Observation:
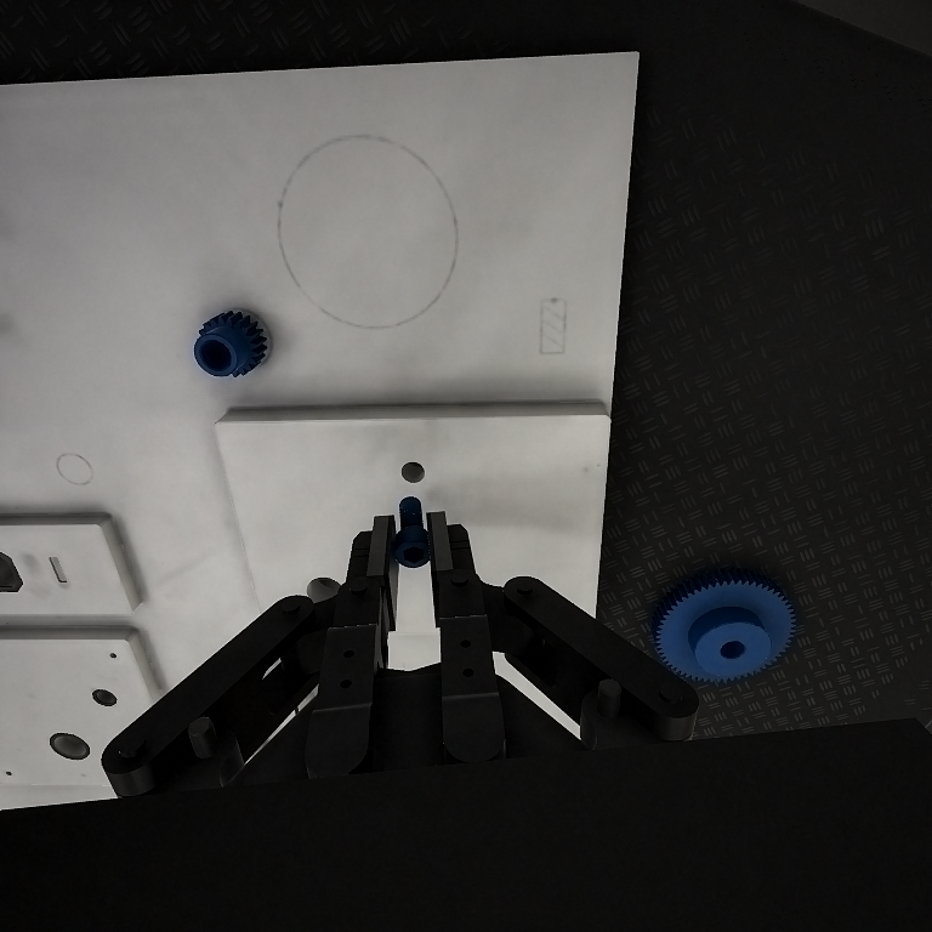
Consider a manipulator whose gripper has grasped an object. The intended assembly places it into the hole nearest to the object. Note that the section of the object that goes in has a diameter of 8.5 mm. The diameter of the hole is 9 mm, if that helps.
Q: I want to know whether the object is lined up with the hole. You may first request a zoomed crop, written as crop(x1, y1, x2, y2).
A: crop(330, 440, 460, 570)
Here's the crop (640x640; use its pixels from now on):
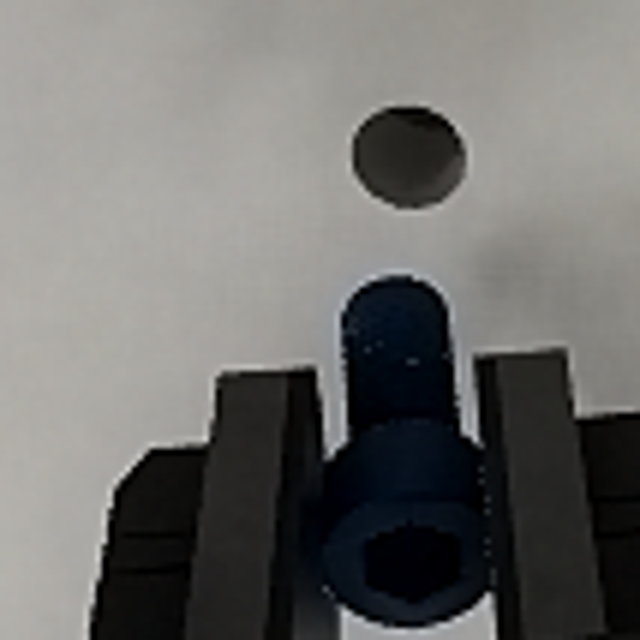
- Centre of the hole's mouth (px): (408, 158)
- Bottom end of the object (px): (394, 314)
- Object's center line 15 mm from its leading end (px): (402, 438)
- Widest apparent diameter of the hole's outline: 113 px
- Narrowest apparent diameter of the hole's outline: 100 px
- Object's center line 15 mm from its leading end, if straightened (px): (368, 418)
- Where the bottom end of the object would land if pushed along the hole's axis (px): (409, 254)
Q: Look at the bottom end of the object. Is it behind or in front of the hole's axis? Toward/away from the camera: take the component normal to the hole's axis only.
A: Behind
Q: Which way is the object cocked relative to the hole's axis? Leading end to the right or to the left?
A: Left
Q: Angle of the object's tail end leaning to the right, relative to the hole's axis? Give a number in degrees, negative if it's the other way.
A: 11
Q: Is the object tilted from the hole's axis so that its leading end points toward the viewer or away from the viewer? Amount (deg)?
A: Toward, 4°
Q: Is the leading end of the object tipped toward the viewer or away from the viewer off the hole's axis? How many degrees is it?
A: Toward, 4°
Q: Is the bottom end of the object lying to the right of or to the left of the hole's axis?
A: Right
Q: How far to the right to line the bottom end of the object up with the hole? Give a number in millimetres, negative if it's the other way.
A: -2.0
